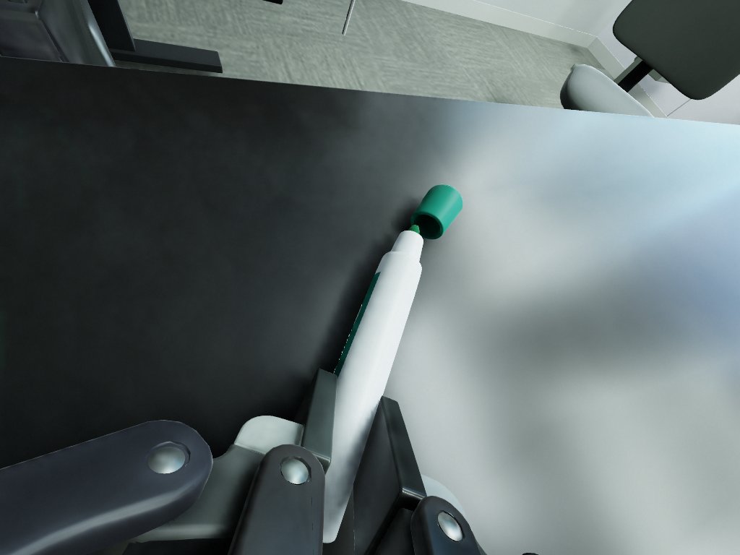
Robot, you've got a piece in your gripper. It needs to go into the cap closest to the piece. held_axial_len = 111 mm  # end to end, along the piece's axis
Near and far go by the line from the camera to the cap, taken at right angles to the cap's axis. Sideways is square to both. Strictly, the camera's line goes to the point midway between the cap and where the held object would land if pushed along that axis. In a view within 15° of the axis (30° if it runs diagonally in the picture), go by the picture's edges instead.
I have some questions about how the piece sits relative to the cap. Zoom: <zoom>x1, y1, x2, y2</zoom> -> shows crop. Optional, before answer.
<zoom>320, 160, 480, 320</zoom>
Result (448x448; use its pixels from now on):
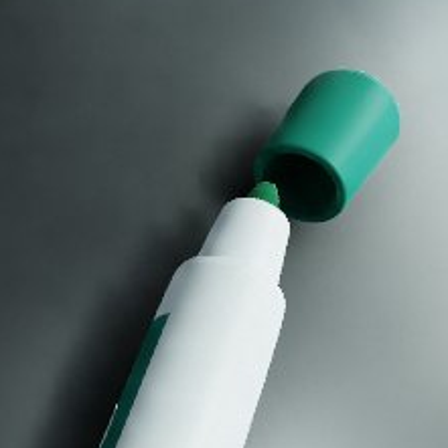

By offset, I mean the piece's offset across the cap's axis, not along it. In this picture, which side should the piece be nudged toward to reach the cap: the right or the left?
It should be nudged toward the right.

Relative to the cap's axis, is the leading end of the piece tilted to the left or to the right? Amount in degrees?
Left, 15°

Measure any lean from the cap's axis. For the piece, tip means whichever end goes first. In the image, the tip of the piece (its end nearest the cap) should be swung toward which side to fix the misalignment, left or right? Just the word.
right

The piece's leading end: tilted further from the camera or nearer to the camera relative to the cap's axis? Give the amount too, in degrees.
Nearer, 3°

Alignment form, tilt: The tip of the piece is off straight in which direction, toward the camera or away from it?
The tip is off straight by 3° toward the camera.

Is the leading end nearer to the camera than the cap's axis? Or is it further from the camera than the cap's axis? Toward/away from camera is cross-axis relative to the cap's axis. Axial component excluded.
Nearer

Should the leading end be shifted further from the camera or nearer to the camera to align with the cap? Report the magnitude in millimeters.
Further, 1.9 mm

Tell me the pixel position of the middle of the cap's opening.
(298, 186)

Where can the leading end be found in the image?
(267, 187)

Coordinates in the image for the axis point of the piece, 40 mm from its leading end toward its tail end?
(189, 399)

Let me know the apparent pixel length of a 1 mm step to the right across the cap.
6.0

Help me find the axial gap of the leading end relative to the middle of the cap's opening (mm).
6.3 mm

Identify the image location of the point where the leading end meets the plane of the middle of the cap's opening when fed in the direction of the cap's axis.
(285, 165)
